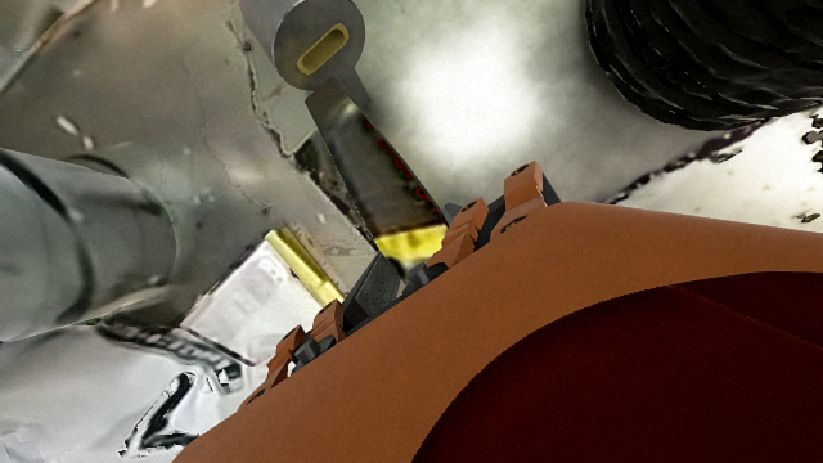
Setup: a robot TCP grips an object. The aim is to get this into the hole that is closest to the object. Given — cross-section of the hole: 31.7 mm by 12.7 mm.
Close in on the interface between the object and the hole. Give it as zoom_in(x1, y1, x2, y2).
zoom_in(230, 0, 500, 270)
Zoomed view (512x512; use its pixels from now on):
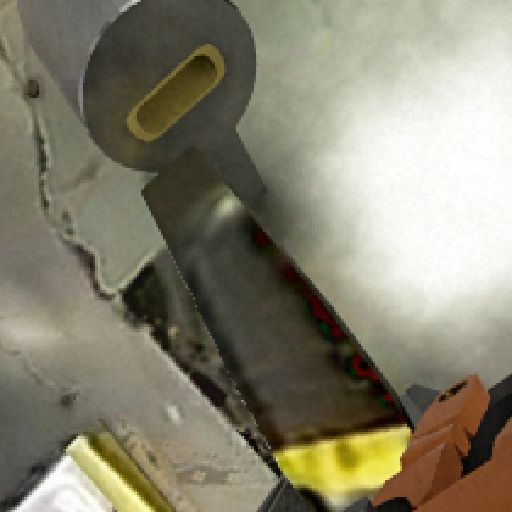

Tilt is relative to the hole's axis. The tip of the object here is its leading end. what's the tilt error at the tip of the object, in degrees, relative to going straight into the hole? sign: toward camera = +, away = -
-6°

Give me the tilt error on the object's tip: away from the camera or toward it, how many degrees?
Away from the camera, 6°

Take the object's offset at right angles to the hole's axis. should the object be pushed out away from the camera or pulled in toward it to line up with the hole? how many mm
pulled in toward the camera, 13 mm

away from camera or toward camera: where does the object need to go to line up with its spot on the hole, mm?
toward camera, 13 mm

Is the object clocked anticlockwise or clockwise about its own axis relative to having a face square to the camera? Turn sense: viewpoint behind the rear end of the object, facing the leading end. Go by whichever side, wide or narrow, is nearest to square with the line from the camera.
anticlockwise

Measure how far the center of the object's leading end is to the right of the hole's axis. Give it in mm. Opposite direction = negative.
-16

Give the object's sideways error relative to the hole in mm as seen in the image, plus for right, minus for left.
-16 mm

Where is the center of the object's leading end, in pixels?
[174, 175]

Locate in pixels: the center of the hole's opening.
[176, 95]

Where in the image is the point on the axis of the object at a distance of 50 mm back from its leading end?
[244, 284]

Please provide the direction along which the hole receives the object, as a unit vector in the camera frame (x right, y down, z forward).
[-0.55, -0.83, 0.03]

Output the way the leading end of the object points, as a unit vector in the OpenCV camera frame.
[-0.54, -0.83, 0.13]

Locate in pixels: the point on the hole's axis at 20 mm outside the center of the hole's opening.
[209, 144]

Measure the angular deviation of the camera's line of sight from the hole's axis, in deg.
49°

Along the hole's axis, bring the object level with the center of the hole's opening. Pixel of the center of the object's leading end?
[156, 148]

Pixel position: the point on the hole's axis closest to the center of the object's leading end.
[196, 125]

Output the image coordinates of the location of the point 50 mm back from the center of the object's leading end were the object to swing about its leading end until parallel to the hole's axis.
[249, 288]
